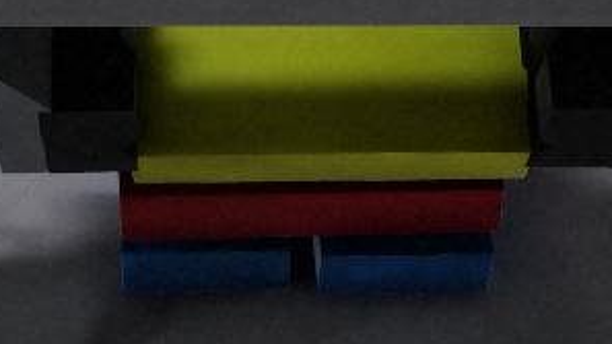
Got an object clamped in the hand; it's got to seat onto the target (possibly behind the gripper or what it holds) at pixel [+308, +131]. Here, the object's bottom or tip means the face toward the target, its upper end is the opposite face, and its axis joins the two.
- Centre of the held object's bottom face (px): [326, 103]
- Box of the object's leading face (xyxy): [130, 26, 525, 184]
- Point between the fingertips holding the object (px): [326, 116]
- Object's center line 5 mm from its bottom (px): [330, 81]
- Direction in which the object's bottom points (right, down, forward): [-0.07, 0.36, 0.93]
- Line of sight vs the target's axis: 46°
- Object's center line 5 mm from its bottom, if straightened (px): [329, 69]

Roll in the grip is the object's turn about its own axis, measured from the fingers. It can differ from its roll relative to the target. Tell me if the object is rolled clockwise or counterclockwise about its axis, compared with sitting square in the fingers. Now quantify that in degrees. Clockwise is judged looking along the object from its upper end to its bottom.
0°

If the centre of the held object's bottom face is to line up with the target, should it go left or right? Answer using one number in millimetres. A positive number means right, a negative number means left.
-1.8

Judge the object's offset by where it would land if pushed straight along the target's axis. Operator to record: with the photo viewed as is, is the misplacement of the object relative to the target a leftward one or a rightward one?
Rightward

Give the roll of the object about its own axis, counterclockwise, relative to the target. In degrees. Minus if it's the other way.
-1

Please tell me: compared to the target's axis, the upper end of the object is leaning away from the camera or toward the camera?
Toward

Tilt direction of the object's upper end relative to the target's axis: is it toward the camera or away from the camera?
Toward

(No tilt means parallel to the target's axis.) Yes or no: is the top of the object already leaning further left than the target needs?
no

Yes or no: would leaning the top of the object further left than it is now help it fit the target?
yes

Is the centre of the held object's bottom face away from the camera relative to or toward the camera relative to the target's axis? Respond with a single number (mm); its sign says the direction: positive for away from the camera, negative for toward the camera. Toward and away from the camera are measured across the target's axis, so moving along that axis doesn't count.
-0.4

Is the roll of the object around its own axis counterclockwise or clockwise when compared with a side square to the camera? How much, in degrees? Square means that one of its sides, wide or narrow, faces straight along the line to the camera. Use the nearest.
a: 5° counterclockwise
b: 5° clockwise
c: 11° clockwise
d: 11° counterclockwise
d
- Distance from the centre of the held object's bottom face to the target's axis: 1.8 mm
